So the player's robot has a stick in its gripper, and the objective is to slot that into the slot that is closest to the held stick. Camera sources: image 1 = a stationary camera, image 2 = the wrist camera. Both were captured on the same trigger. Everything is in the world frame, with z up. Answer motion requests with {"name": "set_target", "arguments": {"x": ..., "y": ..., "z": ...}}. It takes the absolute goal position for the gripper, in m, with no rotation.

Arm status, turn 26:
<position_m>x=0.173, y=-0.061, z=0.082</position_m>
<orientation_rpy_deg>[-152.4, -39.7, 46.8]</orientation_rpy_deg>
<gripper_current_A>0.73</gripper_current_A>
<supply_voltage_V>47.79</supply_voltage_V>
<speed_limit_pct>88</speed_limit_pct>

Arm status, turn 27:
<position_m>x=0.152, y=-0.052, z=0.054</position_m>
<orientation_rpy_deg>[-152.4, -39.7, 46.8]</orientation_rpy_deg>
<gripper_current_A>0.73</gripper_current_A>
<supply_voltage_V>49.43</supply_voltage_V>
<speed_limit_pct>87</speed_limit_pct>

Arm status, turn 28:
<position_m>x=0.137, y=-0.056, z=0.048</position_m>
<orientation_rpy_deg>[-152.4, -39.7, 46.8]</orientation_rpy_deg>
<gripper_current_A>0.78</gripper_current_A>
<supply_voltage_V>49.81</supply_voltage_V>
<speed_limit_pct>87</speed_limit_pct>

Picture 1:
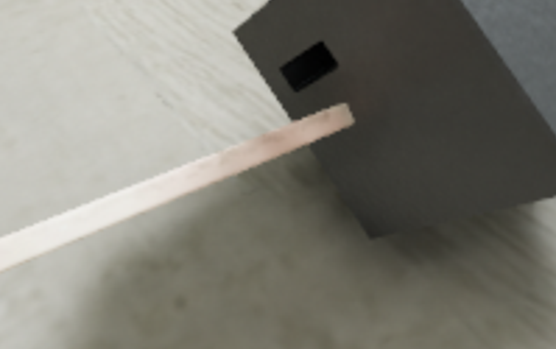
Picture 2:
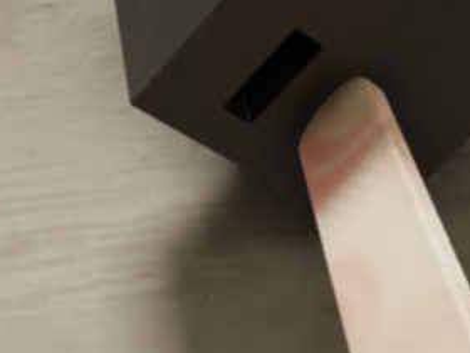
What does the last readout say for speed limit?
87%
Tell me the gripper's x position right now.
0.137
